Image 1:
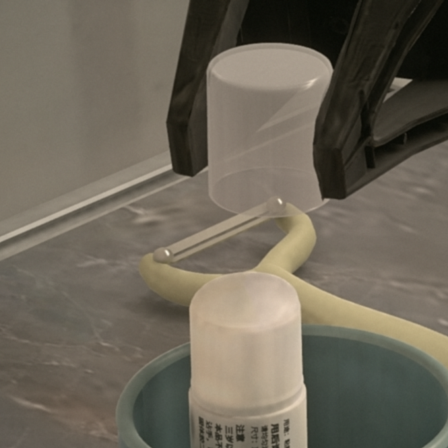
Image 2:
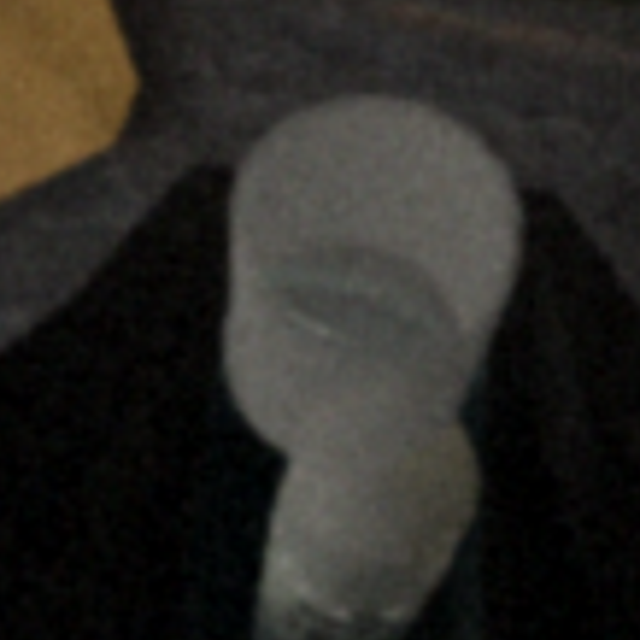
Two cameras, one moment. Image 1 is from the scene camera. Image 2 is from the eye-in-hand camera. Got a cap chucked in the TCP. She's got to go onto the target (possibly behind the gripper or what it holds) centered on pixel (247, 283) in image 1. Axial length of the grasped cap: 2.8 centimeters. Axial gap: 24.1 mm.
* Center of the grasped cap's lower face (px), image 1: (271, 191)
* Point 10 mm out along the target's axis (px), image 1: (246, 240)
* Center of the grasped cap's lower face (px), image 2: (349, 347)
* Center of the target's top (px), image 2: (387, 472)
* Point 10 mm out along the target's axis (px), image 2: (399, 442)
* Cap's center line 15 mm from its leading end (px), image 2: (364, 280)
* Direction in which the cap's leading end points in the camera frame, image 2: [-0.12, 0.62, 0.77]
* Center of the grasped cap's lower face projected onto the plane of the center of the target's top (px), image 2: (327, 431)
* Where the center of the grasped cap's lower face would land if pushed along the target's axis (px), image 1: (274, 297)
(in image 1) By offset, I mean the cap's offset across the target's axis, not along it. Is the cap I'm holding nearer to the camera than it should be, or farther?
It's nearer than it should be.
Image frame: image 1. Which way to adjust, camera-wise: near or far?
Far.
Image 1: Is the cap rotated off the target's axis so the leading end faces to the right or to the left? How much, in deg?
Left, 1 deg
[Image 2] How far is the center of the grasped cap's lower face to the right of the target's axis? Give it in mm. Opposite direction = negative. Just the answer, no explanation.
-8.3
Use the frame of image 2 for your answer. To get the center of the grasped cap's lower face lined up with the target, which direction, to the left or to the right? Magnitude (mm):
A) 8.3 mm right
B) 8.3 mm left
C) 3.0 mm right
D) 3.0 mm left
A
